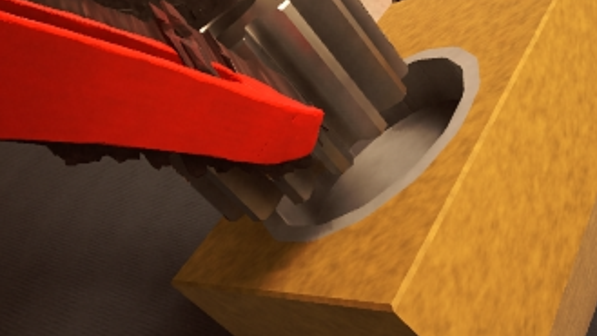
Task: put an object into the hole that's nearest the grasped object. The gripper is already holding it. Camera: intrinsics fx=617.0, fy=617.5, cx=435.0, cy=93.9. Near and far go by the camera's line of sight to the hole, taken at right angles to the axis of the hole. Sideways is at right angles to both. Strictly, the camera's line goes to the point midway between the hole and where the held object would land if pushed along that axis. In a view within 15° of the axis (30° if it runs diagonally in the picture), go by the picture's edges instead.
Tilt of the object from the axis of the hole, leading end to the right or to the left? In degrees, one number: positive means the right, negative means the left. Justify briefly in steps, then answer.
Leading end at (314, 132)
20 mm back along its center line: (241, 50)
If it were straight, that would be at (239, 51)
The difference has a component of 2.3 px to the right
At about 5.98 px/mm, that's 2.3 / 5.98 = 0.4 mm
Its back end leans asin(0.4 / 20) = 1° that way, so its leading end points to the left
Final answer: -1
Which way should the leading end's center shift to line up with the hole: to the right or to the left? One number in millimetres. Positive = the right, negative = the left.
7.2
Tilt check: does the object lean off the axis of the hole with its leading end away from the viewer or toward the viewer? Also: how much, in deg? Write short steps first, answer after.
Leading end at (314, 132)
20 mm back along its center line: (241, 50)
If it were straight, that would be at (239, 51)
The difference has a component of 0.6 px toward the viewer
At about 1.12 px/mm, that's 0.6 / 1.12 = 0.5 mm
Its back end leans asin(0.5 / 20) = 1° that way, so its leading end points away from the viewer
Final answer: away, 1°
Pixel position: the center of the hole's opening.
(367, 134)
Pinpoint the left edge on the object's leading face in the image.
(221, 210)
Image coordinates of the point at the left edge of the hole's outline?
(277, 213)
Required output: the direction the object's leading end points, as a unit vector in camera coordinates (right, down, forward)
[0.53, 0.73, 0.44]
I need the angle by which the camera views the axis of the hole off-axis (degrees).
66°
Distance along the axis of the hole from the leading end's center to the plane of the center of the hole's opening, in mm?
7.7 mm
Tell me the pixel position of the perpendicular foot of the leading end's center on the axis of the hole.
(342, 105)
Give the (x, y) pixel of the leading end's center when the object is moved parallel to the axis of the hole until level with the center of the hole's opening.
(340, 160)
